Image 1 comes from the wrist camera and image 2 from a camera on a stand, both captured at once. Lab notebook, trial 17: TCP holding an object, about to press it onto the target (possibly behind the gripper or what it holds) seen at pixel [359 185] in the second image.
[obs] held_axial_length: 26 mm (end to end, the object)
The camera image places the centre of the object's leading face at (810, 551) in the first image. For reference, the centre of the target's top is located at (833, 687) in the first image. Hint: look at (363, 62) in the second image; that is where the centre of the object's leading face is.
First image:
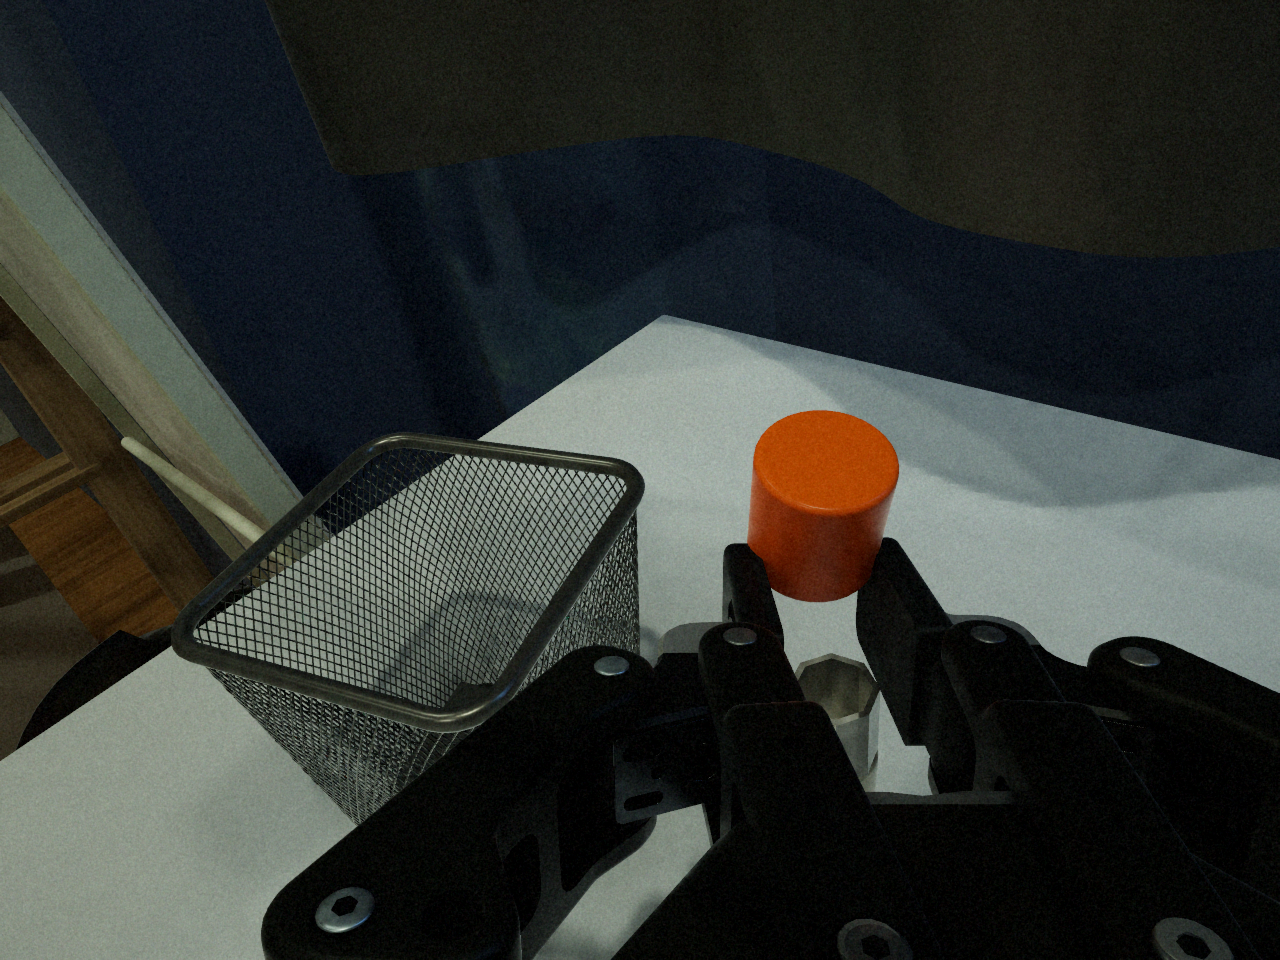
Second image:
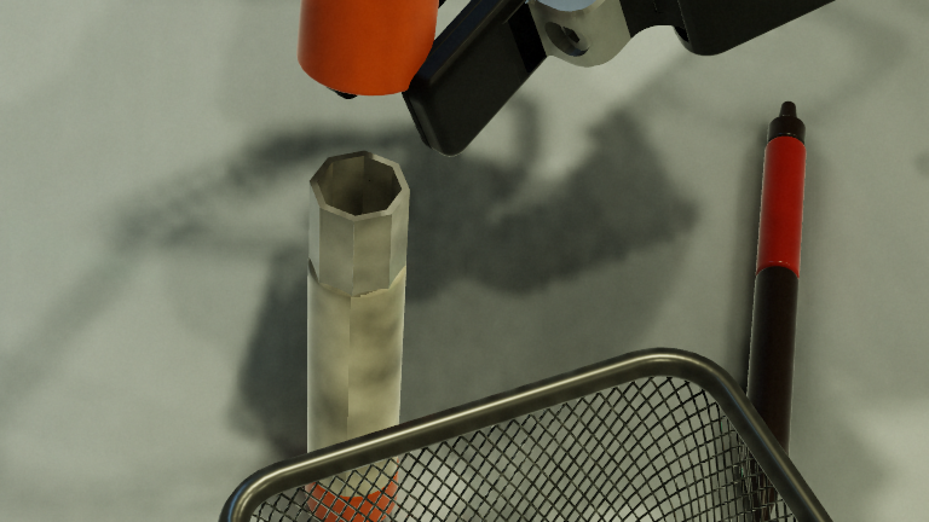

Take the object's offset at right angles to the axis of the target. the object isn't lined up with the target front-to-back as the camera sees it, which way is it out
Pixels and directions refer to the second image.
forward, toward the camera
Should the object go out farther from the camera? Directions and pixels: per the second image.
Yes
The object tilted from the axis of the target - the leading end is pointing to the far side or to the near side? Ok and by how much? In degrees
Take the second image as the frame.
12.0° to the near side
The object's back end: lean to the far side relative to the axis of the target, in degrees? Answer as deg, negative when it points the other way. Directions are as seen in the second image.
+12.0
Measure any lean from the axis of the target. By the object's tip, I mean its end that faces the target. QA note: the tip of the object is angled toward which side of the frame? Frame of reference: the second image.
Left
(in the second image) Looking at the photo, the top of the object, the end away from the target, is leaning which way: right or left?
right
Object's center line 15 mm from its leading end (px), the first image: (819, 500)
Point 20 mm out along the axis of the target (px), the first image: (832, 622)
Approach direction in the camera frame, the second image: [-0.05, 0.67, 0.74]
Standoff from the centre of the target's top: 36.5 mm
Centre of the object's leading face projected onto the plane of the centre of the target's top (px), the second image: (359, 202)
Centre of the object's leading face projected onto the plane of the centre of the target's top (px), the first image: (815, 676)
